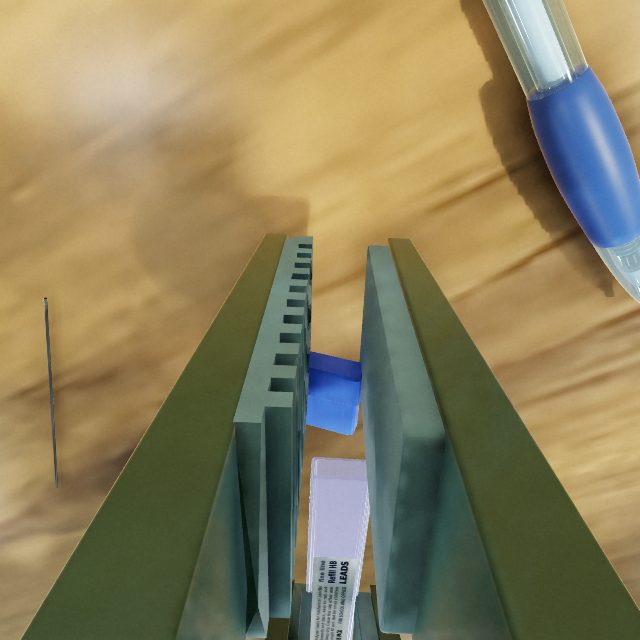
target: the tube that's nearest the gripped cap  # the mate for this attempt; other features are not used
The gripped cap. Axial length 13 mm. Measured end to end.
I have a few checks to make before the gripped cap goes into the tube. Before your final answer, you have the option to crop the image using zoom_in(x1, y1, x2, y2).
zoom_in(230, 340, 400, 510)
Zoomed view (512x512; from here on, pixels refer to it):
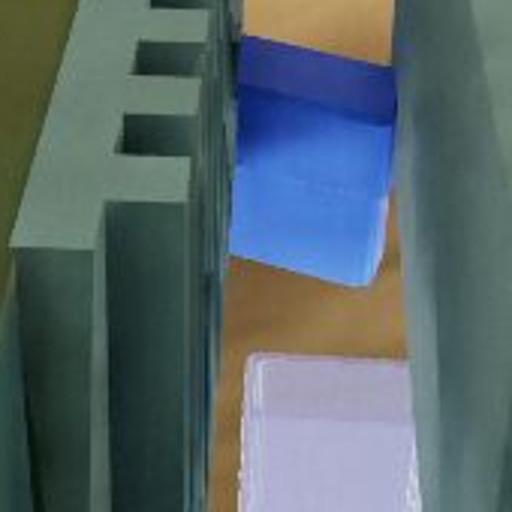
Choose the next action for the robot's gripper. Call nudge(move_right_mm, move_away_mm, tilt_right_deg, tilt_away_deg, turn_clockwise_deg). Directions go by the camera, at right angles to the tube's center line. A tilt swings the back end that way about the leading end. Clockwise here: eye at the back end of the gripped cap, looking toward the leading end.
nudge(2.9, -4.6, 1, 0, -17)
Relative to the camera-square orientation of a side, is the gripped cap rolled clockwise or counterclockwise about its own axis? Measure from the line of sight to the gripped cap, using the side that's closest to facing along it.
Clockwise
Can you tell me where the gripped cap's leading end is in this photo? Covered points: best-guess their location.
(298, 251)
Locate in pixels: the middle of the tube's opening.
(339, 388)
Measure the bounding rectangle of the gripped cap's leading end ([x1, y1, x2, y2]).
[210, 211, 385, 294]
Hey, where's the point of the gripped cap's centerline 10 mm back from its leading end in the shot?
(304, 113)
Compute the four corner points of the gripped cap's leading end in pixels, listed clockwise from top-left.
(231, 211), (385, 252), (368, 294), (210, 251)
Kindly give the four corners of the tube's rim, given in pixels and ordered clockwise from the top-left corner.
(255, 358), (422, 367), (425, 419), (252, 410)
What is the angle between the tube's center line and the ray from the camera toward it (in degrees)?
41 deg
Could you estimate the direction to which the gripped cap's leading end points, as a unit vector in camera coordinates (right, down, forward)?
[-0.03, 0.84, 0.54]
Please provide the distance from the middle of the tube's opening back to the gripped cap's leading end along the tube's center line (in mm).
6 mm
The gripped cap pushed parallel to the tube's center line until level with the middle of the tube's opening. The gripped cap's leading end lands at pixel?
(293, 323)
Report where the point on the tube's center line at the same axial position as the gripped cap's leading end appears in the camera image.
(345, 316)
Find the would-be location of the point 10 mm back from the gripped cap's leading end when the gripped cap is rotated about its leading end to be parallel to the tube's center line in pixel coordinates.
(306, 114)
